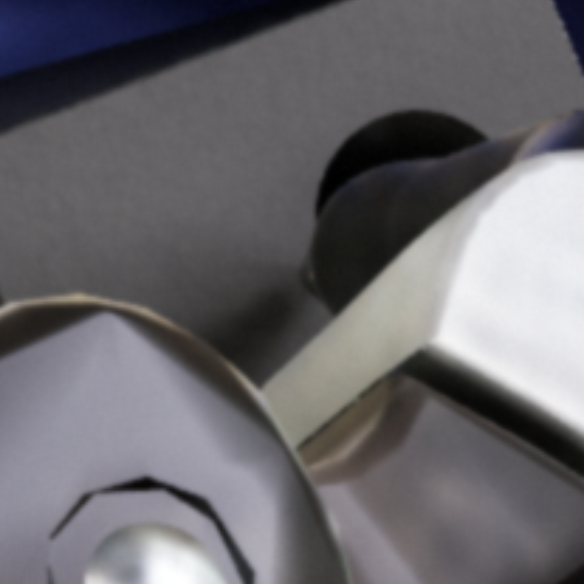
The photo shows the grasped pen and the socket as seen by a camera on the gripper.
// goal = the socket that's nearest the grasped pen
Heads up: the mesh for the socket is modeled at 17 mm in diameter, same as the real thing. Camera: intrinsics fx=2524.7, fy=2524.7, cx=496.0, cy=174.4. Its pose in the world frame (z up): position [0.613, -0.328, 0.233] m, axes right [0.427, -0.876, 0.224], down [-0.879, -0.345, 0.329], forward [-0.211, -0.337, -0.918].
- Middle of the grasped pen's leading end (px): (317, 274)
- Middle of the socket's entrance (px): (423, 223)
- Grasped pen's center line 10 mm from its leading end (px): (366, 263)
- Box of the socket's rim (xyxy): [315, 110, 528, 338]
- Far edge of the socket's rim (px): (522, 192)
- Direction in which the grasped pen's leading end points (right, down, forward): [-0.39, 0.11, 0.91]
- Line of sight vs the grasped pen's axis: 20°
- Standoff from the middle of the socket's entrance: 2.6 mm
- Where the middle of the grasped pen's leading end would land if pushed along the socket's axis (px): (305, 277)
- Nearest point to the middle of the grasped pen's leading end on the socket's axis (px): (437, 219)
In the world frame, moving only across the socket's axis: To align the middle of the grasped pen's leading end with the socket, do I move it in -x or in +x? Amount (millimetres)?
+x, 6.1 mm
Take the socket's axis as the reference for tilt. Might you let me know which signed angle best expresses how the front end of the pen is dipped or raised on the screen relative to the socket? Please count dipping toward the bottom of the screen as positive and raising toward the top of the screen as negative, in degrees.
-2°
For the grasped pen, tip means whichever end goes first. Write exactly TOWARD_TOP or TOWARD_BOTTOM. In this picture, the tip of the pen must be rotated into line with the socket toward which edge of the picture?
TOWARD_BOTTOM
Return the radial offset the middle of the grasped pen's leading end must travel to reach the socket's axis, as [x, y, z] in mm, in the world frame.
[6.1, -7.5, -3.4]
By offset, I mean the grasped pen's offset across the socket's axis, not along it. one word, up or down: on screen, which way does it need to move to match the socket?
up
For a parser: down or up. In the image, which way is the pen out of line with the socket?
down
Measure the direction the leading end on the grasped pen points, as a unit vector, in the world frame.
[-0.45, 0.00, -0.89]
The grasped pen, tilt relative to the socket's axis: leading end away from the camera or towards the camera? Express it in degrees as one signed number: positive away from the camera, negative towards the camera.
1
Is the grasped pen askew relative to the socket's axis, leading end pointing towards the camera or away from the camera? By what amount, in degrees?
Away, 1°
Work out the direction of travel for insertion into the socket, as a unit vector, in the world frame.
[-0.48, 0.00, -0.87]
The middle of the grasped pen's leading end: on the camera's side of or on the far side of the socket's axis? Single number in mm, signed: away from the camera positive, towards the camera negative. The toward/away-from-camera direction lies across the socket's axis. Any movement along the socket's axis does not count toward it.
-10.2
